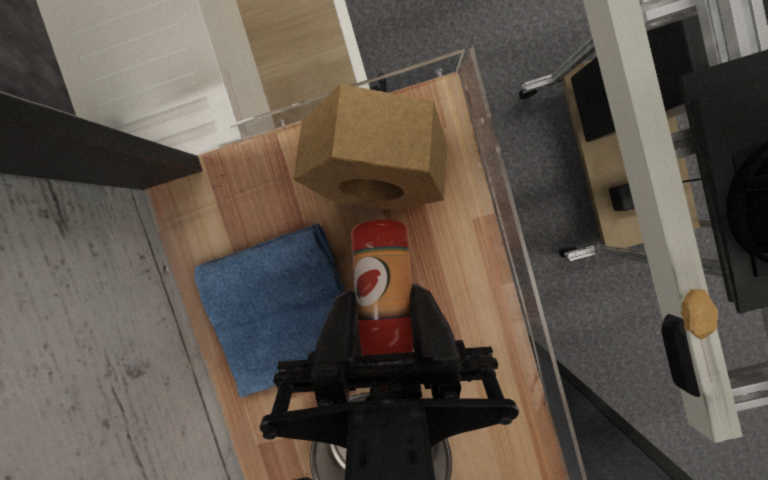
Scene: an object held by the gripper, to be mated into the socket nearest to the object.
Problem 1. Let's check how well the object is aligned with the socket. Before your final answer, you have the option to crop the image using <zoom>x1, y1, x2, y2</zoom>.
<zoom>250, 160, 500, 410</zoom>
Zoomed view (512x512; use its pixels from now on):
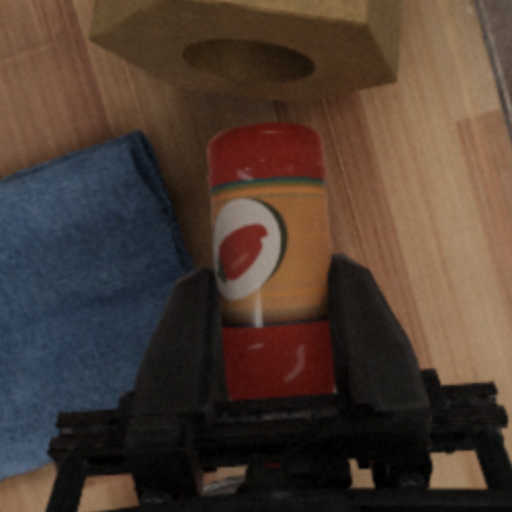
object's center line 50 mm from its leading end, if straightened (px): (248, 306)
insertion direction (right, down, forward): [0.09, -0.99, 0.14]
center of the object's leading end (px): (264, 133)
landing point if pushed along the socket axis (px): (269, 80)

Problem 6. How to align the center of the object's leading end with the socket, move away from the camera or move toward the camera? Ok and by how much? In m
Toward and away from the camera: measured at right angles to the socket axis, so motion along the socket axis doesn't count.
toward, 0.0143 m

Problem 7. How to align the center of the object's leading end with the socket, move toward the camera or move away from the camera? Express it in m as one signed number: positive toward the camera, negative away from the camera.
+0.0143
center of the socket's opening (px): (249, 63)
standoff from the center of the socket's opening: 0.0164 m
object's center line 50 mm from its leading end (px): (276, 307)

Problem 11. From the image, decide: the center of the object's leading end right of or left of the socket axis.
right

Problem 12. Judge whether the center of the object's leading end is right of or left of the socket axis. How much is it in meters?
right, 0.0063 m

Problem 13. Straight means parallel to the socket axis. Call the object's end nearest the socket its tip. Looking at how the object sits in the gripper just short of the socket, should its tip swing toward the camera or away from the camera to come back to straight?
Its tip should swing 3° toward the camera.

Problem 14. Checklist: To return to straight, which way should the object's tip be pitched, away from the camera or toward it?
The tip should be pitched 3° toward the camera.
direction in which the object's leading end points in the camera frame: [-0.07, -0.98, 0.18]
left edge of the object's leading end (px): (210, 136)

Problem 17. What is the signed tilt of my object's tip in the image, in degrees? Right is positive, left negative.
-9°

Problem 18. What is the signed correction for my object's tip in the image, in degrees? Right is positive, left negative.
9°
